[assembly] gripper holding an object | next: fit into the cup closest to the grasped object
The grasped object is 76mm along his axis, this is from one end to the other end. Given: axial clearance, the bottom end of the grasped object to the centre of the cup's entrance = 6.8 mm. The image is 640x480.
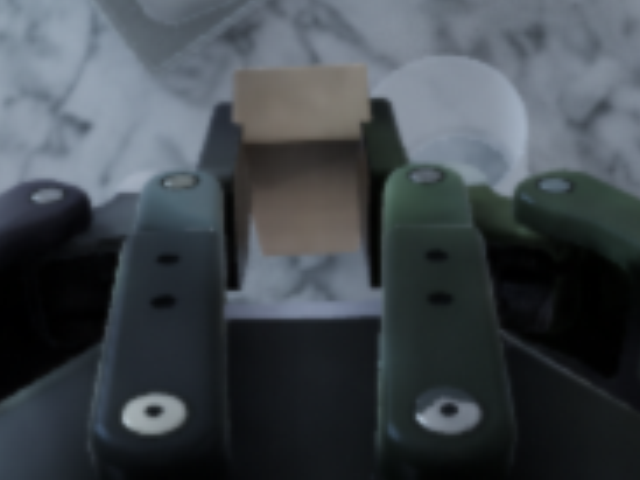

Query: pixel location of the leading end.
(308, 227)
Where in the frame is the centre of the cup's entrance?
(442, 128)
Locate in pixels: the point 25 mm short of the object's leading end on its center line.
(306, 195)
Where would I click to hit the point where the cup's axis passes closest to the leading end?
(439, 117)
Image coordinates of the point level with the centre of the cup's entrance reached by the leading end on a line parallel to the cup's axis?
(314, 235)
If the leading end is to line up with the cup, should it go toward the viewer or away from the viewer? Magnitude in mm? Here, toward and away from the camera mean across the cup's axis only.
15.2 mm away
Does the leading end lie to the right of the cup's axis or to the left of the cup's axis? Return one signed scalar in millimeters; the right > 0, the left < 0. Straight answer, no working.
-42.8
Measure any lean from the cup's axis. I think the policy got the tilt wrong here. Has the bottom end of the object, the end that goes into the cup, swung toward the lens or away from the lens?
away
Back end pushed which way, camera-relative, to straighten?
Away from the camera.
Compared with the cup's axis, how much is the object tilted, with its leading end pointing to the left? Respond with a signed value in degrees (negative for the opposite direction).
10
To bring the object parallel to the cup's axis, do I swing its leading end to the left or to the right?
right
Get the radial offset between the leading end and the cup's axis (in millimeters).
45.4
